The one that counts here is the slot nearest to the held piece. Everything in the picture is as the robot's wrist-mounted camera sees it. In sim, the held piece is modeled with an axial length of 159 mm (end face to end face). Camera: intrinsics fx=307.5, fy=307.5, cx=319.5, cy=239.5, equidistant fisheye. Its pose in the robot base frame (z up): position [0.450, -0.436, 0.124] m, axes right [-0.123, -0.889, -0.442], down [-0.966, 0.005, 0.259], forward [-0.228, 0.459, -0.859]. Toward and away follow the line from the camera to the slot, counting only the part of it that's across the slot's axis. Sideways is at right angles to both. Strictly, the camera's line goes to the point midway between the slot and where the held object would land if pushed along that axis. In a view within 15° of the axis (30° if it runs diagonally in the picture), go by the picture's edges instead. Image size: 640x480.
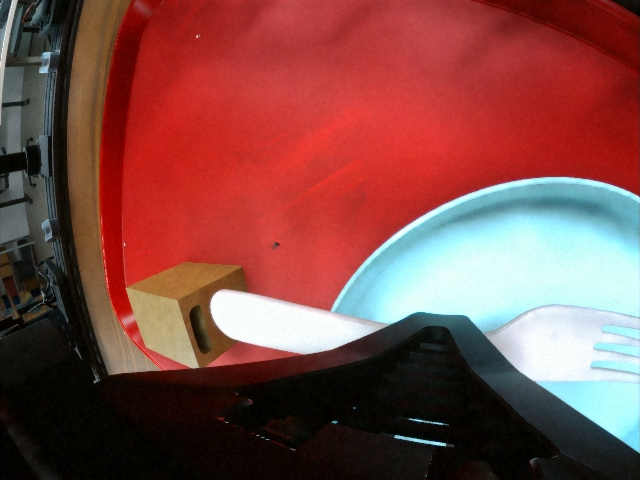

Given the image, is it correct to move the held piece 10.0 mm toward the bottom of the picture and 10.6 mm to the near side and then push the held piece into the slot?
No. That move goes the wrong way. Shift the held piece 10.0 mm toward the bottom of the picture and 10.6 mm to the far side. Then slide it straight in.

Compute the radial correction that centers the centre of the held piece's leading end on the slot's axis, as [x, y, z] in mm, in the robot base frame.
[-14.4, 0.0, -2.4]

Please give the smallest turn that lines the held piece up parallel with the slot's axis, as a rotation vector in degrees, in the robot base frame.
[1, 0, 0]

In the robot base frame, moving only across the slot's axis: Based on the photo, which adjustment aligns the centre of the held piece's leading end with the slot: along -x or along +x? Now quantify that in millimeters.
14.4 mm -x

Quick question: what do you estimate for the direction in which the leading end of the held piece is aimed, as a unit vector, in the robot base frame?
[0.00, 1.00, -0.01]

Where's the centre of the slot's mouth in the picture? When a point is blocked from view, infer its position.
(200,331)

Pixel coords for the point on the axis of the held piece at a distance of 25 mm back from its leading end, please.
(258,321)

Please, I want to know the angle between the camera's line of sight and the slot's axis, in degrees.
42

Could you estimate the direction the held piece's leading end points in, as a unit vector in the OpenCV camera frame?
[-0.88, 0.00, 0.47]

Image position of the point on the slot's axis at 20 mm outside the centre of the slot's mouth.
(229,339)

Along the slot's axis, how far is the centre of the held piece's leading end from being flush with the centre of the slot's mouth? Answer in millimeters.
17.2 mm

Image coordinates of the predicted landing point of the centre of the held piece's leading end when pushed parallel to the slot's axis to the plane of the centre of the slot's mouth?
(188,306)
